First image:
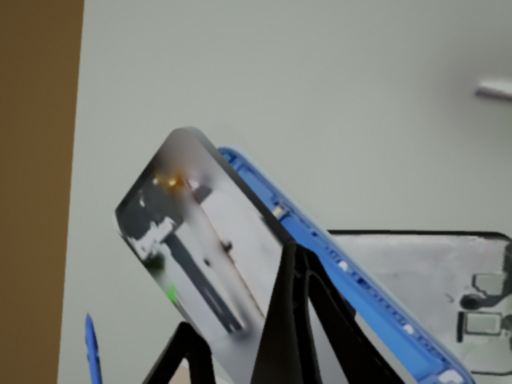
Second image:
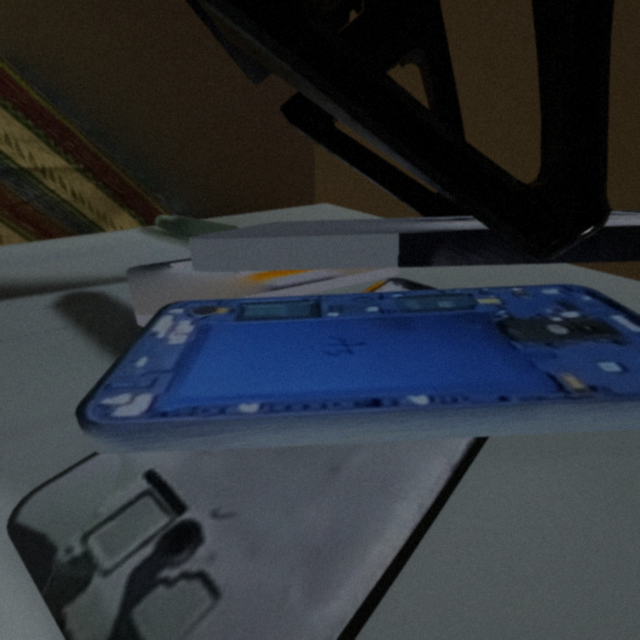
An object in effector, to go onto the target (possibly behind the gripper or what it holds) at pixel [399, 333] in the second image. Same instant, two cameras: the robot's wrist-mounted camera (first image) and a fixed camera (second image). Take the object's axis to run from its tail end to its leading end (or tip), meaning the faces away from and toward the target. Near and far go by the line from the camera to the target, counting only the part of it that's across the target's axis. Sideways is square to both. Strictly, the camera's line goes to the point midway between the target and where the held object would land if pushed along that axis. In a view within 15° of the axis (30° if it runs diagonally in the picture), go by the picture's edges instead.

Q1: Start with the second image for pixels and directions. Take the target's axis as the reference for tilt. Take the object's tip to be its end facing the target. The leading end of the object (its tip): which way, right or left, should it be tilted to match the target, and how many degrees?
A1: Left, 4°
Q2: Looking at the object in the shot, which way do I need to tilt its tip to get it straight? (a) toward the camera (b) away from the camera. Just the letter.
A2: b
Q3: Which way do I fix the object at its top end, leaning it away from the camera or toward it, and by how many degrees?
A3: Toward the camera, 8°
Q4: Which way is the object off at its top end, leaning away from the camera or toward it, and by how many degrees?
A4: Away from the camera, 8°
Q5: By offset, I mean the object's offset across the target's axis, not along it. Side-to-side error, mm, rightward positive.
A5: 20.2 mm
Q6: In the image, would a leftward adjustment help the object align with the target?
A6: Yes
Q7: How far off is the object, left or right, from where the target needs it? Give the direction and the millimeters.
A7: 20.2 mm right
